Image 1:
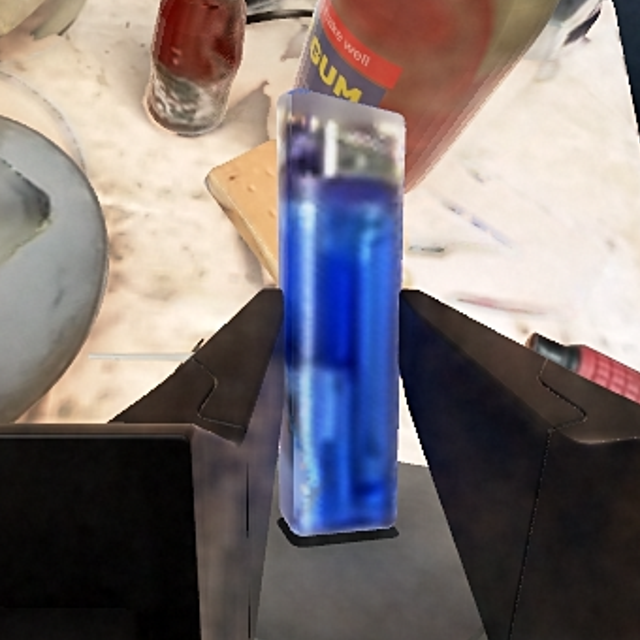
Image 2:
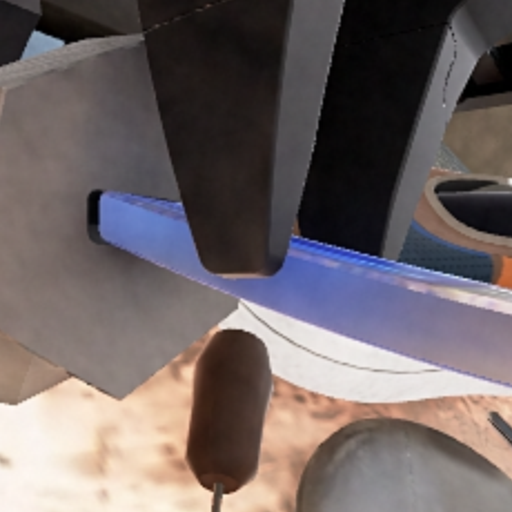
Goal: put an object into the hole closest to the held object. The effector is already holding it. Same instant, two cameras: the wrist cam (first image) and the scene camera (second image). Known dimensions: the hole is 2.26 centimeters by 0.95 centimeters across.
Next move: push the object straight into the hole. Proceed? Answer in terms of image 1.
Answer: Not yet. Twist the object 2° anticlockwise, as seen from its back end. Then slide it straight in.
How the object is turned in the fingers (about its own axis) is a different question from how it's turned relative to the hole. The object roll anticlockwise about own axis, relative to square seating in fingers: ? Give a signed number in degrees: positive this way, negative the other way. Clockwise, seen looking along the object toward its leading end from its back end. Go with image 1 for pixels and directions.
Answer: 9
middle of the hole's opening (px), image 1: (337, 527)
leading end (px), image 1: (337, 522)
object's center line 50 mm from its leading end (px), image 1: (339, 266)
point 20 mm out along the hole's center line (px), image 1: (340, 427)
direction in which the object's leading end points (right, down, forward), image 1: [0.00, 1.00, 0.07]
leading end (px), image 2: (140, 220)
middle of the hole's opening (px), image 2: (136, 221)
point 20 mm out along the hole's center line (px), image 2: (200, 243)
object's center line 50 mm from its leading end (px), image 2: (358, 291)
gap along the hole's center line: 0.001 m
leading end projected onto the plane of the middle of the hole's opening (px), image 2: (137, 218)
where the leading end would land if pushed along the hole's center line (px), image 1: (337, 528)
